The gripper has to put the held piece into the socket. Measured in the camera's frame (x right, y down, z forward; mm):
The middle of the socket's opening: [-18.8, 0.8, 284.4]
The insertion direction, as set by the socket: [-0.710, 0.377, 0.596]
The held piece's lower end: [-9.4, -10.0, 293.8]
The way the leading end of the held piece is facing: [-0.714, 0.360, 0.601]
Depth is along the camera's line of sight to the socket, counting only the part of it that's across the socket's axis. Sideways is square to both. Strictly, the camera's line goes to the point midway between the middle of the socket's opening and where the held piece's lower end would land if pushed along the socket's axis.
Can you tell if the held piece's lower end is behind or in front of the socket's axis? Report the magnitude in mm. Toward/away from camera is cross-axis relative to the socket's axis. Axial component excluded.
Behind, 15.8 mm
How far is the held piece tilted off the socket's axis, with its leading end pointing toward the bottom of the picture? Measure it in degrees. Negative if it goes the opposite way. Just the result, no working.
-1
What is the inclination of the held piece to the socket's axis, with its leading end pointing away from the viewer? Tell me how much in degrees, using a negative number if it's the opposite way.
0
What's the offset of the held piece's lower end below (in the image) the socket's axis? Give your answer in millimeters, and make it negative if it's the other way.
-4.4
